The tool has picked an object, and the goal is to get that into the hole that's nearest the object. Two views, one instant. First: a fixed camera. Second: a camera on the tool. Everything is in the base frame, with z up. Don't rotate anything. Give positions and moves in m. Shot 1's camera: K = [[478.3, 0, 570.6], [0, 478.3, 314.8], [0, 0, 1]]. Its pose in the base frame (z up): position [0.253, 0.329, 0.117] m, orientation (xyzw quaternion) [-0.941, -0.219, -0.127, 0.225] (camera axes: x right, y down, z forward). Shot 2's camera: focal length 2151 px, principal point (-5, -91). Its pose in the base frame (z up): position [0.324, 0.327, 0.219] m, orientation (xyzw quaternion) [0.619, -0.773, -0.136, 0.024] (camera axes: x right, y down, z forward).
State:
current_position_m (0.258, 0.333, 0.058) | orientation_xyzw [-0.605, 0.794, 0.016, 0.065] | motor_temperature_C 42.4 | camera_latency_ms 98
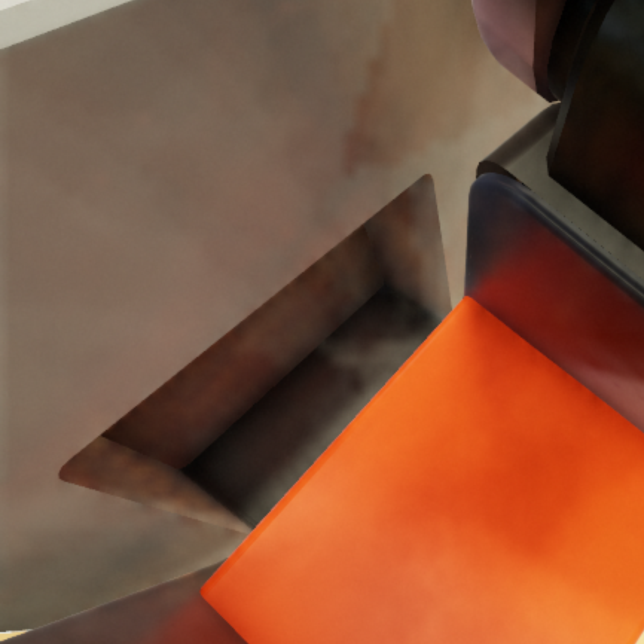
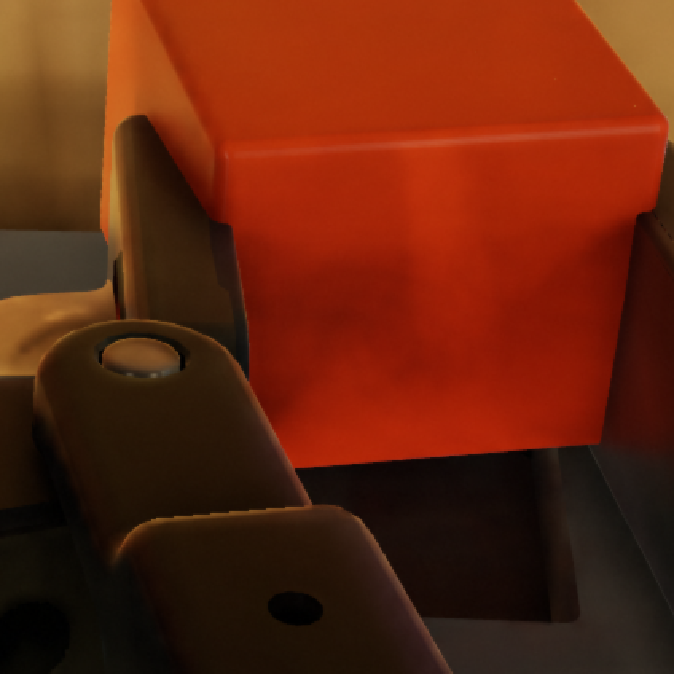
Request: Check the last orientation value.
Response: [-0.605, 0.794, 0.016, 0.065]
